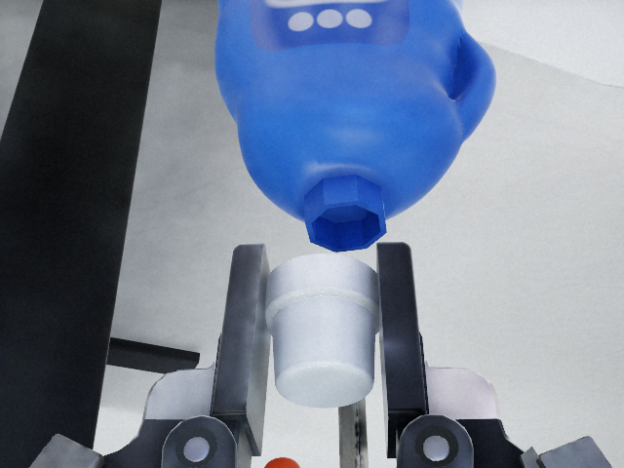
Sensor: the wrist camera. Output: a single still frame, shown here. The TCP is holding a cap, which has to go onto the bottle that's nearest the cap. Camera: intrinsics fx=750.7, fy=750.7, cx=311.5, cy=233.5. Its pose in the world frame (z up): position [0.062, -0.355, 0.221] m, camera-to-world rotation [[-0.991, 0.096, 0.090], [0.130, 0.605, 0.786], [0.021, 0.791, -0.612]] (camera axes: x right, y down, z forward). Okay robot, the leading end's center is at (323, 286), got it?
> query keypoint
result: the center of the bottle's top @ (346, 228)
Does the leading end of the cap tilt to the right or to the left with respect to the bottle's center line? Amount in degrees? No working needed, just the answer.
right, 1°

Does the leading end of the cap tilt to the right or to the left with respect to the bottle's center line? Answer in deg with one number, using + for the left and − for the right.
-1

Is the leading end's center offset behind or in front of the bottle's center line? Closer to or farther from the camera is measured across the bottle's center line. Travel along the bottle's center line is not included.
in front

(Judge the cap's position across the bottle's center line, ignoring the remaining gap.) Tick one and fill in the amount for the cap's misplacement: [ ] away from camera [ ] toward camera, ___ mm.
Toward camera, 6 mm

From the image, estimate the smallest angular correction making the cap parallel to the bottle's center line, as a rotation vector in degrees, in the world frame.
[-1, -1, 0]

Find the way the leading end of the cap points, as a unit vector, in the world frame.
[-0.01, 0.01, -1.00]

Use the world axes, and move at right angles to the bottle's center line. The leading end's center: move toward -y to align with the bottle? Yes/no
no

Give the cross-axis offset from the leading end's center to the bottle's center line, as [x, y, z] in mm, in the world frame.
[-5.3, 6.2, 0.0]
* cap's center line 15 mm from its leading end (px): (324, 349)
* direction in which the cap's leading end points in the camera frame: [-0.01, -0.79, 0.62]
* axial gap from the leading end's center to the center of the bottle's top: 20 mm
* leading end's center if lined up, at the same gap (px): (350, 300)
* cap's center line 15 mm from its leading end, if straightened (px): (325, 349)
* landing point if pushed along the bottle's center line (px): (320, 213)
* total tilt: 1°
